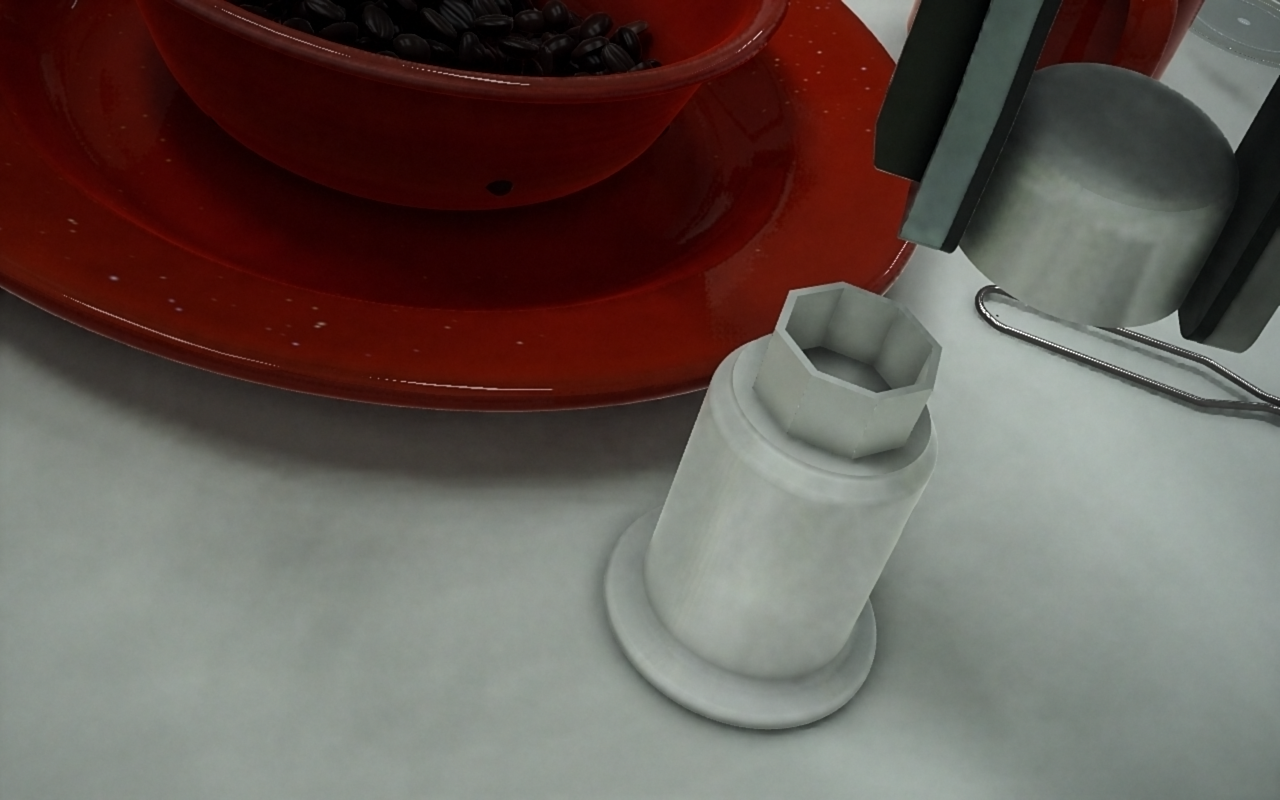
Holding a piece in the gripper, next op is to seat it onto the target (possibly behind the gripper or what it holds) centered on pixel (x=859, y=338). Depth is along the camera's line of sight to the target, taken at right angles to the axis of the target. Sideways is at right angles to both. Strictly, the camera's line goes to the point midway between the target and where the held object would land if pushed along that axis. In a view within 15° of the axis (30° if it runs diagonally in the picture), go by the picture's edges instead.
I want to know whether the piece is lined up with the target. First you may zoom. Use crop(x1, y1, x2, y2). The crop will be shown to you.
crop(500, 0, 1280, 780)
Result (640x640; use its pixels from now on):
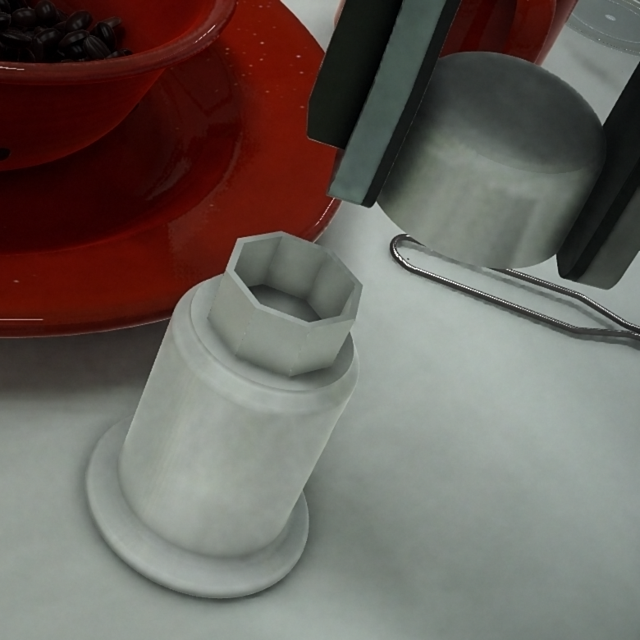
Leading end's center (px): (467, 191)
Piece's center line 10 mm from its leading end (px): (495, 141)
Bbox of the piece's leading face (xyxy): [365, 123, 569, 269]
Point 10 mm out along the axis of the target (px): (314, 235)
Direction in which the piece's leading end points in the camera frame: [-0.16, 0.64, 0.75]
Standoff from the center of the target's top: 34 mm
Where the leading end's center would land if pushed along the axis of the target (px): (382, 347)
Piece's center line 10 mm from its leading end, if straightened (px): (497, 137)
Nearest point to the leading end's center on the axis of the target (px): (365, 120)

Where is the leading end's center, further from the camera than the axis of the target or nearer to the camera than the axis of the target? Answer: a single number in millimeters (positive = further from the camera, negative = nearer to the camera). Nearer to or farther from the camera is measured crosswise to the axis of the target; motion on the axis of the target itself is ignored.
-8

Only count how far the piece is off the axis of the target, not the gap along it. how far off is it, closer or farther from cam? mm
closer, 8 mm

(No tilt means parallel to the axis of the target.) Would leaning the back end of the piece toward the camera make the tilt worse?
Yes

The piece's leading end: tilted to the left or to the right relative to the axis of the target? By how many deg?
0°
